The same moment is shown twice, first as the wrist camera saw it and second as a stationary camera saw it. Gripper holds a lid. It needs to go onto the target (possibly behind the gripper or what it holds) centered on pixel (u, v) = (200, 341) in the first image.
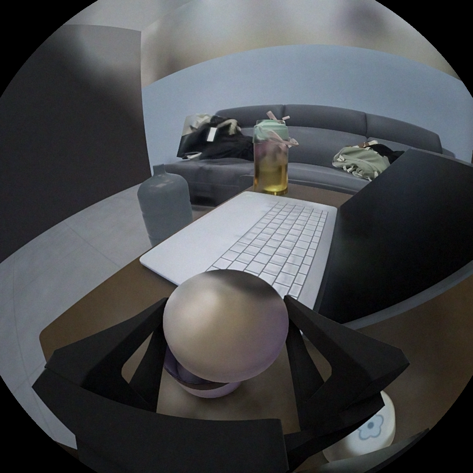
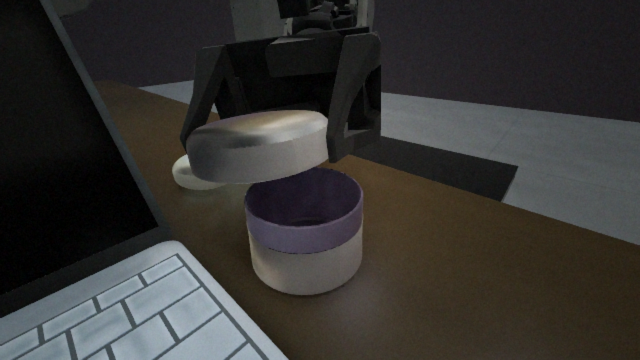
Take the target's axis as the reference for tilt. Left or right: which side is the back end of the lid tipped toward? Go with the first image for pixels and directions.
Right
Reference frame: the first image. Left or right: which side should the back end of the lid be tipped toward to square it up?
Left
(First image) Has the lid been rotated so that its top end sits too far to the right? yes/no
yes
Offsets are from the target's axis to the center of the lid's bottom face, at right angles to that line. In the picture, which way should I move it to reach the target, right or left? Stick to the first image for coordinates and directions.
left
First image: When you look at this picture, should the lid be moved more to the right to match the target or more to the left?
left
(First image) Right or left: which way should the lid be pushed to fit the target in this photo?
It should be pushed to the left.
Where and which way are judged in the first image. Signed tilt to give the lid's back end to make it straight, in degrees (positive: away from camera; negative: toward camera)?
+5°
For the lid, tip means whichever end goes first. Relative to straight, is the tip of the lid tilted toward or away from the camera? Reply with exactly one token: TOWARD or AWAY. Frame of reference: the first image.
AWAY
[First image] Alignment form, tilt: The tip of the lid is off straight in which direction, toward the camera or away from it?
The tip is off straight by 5° away from the camera.
